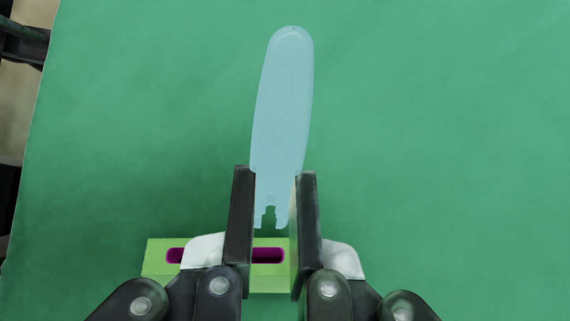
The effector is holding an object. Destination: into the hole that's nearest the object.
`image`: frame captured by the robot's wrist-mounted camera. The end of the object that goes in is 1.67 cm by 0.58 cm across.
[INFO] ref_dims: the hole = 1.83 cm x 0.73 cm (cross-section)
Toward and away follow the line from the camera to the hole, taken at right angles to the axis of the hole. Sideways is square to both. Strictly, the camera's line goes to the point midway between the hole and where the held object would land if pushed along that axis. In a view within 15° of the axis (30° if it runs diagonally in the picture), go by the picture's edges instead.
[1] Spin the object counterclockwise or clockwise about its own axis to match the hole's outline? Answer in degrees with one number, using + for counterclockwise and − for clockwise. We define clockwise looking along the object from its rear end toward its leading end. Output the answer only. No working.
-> -1.5

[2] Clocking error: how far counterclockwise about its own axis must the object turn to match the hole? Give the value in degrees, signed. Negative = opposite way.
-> -1.5

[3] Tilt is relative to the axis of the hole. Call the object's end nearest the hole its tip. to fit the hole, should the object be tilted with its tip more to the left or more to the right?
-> right

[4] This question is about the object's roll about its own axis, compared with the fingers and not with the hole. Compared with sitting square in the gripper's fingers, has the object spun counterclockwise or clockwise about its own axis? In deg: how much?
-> 0.8° counterclockwise

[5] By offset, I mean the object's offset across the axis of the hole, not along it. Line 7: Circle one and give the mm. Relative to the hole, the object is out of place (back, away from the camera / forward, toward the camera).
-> Back, away from the camera, 6 mm

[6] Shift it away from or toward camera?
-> Toward

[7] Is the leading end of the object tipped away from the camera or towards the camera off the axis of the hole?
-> Away
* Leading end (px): (268, 222)
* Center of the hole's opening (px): (263, 255)
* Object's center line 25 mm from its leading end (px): (271, 200)
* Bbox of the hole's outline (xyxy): [243, 247, 282, 263]
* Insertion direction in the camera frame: [0.10, 0.49, 0.87]
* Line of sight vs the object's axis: 19.7°
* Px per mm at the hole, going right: 2.2
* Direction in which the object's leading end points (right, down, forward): [-0.08, 0.47, 0.88]
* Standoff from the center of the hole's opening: 20 mm
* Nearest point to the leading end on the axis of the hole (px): (256, 241)
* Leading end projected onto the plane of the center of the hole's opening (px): (274, 237)
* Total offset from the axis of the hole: 10 mm
